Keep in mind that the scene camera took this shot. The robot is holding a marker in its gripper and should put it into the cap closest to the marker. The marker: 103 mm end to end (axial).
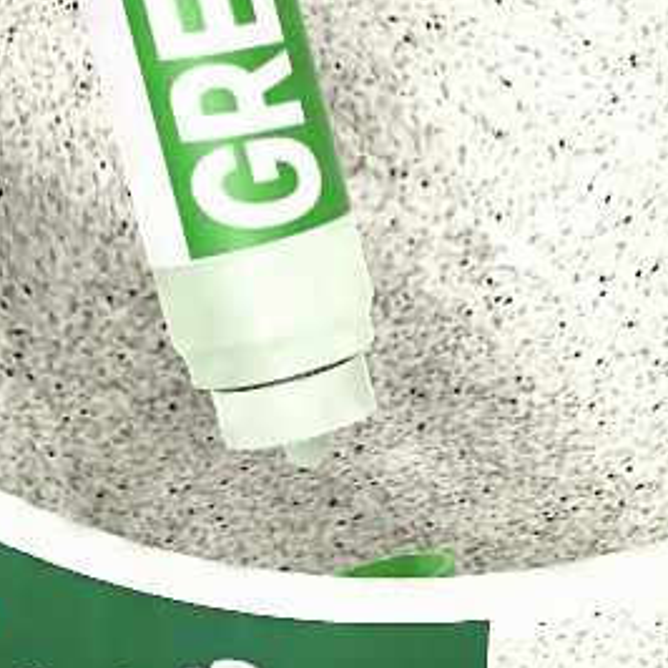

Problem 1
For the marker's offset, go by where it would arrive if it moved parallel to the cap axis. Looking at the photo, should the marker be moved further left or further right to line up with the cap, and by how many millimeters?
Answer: Further right, 1 mm

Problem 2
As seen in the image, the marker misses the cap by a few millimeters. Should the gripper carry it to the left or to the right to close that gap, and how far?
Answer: To the right, 1 mm

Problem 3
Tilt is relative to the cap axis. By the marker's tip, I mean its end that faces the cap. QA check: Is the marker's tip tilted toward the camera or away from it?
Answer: The tip is tilted 2° toward the camera.

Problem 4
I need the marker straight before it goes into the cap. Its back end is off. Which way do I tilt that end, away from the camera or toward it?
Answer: Toward the camera.

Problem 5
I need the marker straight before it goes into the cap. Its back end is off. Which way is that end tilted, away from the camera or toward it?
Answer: Away from the camera.

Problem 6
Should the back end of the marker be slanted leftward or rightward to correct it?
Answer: It should be slanted leftward.

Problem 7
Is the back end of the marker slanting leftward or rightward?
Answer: It slants rightward.
